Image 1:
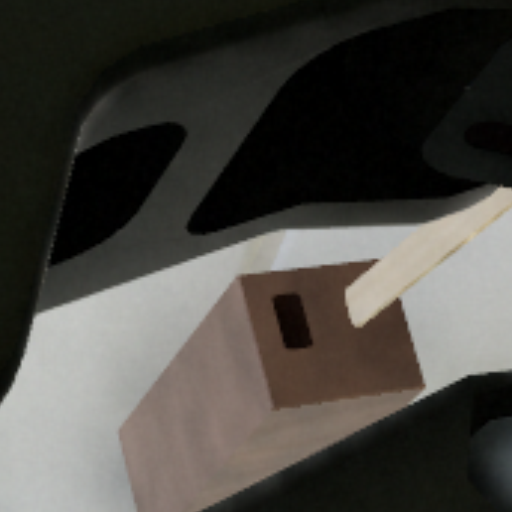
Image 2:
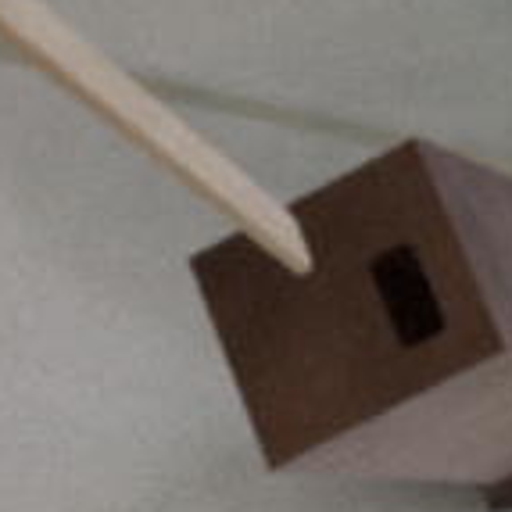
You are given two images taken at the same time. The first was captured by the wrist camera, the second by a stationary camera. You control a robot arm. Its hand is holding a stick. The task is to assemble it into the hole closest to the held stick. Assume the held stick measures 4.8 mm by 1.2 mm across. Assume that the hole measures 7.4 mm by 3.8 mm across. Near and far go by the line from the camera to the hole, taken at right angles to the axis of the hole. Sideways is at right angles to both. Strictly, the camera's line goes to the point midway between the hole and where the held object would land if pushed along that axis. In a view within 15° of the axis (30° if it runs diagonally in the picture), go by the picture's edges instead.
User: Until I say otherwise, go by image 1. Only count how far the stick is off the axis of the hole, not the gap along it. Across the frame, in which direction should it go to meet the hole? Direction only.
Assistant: left
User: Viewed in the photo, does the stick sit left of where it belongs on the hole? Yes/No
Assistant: No
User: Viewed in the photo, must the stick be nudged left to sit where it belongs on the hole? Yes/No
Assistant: Yes
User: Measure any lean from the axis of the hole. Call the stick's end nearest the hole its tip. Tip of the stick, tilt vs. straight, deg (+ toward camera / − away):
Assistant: -10°
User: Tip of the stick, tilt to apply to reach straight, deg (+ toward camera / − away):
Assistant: 10°
